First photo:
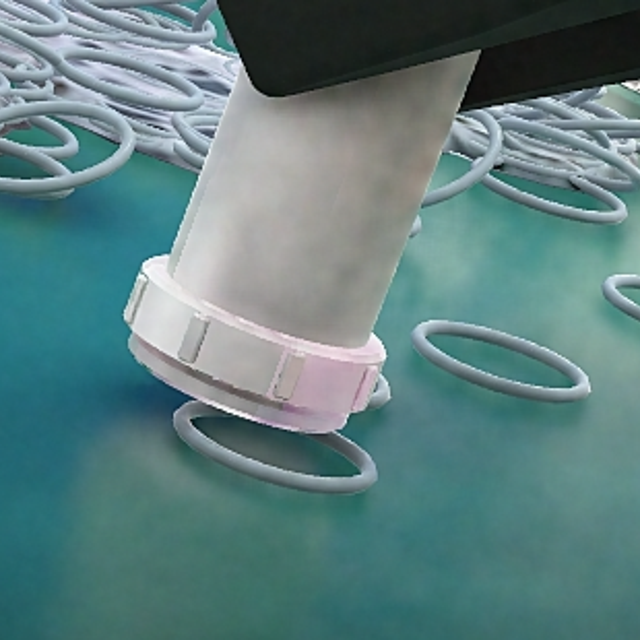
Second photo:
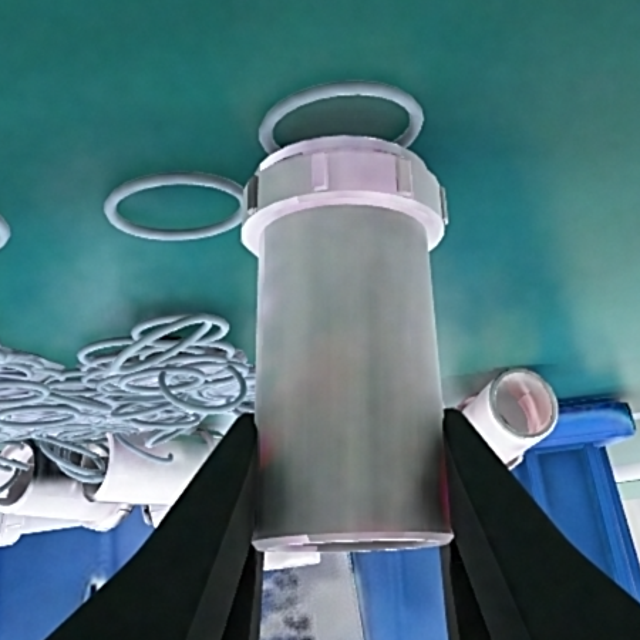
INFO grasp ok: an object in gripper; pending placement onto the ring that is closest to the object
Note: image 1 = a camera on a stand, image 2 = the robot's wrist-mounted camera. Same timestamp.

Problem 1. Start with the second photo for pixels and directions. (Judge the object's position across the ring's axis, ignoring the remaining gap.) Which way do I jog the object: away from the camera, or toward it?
toward
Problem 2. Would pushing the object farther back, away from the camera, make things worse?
Yes
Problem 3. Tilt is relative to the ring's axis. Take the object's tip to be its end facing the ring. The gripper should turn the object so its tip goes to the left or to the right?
So the tip goes to the left.
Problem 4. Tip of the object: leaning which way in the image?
Right
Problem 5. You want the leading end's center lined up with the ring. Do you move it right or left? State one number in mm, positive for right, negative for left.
1
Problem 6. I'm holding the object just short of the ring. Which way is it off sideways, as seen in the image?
Left.
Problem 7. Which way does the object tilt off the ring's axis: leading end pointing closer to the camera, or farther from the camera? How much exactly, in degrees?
Farther, 1.2°
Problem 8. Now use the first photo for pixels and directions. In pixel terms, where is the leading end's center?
(234, 388)
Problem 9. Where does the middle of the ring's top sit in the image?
(277, 439)
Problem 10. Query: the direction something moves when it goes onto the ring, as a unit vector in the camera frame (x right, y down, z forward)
[-0.29, 0.91, 0.30]
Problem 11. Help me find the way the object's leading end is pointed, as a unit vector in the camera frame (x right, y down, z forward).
[-0.35, 0.91, 0.24]
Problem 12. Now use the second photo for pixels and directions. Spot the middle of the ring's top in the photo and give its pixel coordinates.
(341, 134)
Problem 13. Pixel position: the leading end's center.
(341, 176)
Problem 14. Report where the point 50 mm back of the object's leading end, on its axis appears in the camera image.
(352, 542)
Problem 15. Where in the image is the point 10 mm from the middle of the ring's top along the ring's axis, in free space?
(350, 195)
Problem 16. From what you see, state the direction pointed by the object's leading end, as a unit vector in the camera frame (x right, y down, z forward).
[-0.03, -0.86, 0.51]
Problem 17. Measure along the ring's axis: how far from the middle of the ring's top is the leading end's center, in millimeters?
3 mm
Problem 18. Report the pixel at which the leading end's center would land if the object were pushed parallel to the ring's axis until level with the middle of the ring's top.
(339, 161)
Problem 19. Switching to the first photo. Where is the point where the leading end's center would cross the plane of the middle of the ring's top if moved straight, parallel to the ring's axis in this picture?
(228, 410)
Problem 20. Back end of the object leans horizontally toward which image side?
Right
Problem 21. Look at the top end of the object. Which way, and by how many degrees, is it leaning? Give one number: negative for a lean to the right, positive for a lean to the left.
-3.6°
